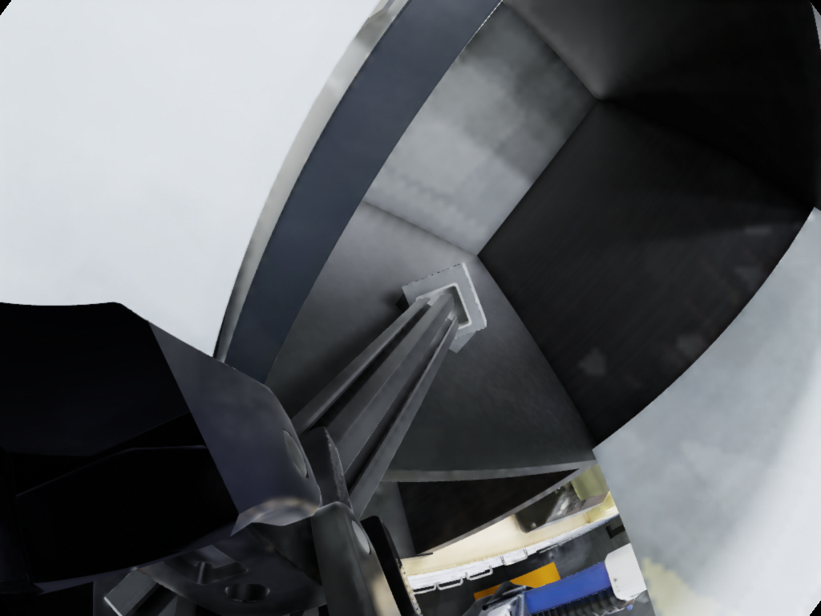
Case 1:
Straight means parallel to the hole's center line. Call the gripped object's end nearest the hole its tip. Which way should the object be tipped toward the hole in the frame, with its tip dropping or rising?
dropping

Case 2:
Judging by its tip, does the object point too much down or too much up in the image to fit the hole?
up

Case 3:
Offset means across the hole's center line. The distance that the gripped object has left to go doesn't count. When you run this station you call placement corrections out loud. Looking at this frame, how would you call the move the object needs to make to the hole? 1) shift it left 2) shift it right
2

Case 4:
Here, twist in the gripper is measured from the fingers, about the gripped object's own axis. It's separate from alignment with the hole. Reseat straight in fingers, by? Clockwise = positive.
-9°

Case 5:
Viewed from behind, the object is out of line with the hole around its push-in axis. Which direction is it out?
Clockwise

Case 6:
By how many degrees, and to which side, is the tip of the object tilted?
4° to the right
